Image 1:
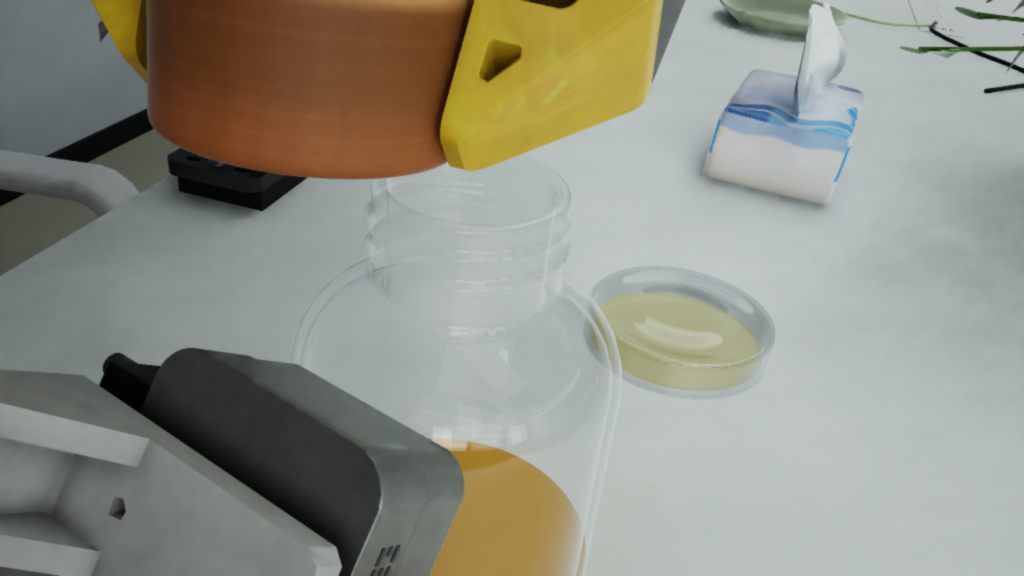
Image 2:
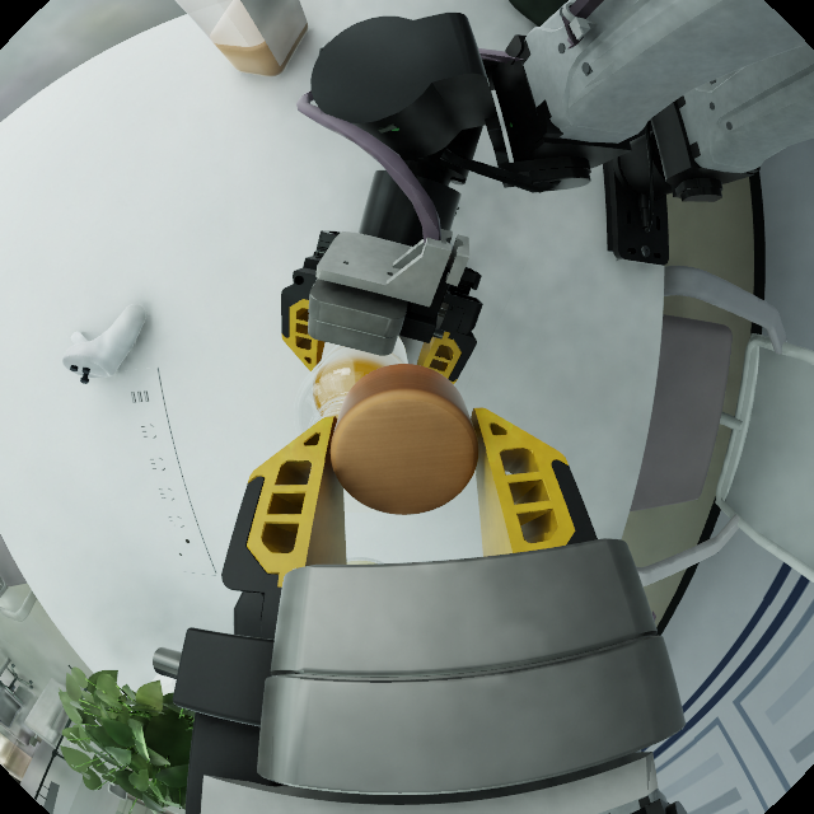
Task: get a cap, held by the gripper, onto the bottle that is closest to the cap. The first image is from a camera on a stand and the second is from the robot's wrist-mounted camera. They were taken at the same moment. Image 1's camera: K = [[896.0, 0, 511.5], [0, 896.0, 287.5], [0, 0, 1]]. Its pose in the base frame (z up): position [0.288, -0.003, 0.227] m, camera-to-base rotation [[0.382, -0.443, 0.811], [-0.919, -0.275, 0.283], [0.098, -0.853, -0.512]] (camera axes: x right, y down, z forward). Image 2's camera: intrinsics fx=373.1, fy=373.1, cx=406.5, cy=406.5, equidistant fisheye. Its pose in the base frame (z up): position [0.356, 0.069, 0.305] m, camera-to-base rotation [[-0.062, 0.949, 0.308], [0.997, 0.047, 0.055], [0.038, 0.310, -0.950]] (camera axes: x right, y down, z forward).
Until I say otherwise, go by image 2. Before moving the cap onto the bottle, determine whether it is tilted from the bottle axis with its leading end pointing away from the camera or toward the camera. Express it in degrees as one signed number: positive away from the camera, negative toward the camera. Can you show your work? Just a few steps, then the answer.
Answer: If it were straight, the cap would be seen about 21° from end-on
It's seen about 28° from end-on
Its back end leans 28 - 21 = 7° away from the camera, so its leading end points toward the camera
=> -7

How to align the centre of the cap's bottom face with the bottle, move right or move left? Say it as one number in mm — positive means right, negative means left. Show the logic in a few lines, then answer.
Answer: Leading end at (403, 422), bottle at (346, 448)
Gap along the axis ≈ 8.8 mm
Pushed straight on, it lands at (403, 415)
Its miss has a component of 52.6 px right
Scale that way ≈ 2.41 px/mm
Offset = 52.6 / 2.41 = 21.8 mm
=> -21.8

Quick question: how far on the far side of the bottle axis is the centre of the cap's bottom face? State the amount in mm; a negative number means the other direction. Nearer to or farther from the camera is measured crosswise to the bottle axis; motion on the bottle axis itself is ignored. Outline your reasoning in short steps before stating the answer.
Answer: Image 2: leading end at (403, 422), bottle at (346, 448)
Image 1: leading end at (309, 133), bottle at (473, 182)
Let g be the gap along the axis, d the offset away from image 2's camera, and s the offset to the right in image 2
s ≈ 21.9 mm
In image 2 it looks -15.1 mm out along the axis: 0.43 g + 0.89 d - 0.15 s = -15.1
In image 1 it looks 5.7 mm out along the axis: 0.91 g + 0.37 d + 0.19 s = 5.7
Solving: g = 8.8 mm, d = -17.5 mm
=> -17.5
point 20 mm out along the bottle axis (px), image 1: (482, 71)
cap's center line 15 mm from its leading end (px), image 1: (315, 40)
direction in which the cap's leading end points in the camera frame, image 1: [-0.16, 0.90, 0.40]
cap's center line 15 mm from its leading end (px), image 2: (404, 443)
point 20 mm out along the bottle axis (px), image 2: (340, 469)
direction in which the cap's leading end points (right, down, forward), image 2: [-0.02, -0.44, 0.90]
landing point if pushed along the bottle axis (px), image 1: (310, 181)
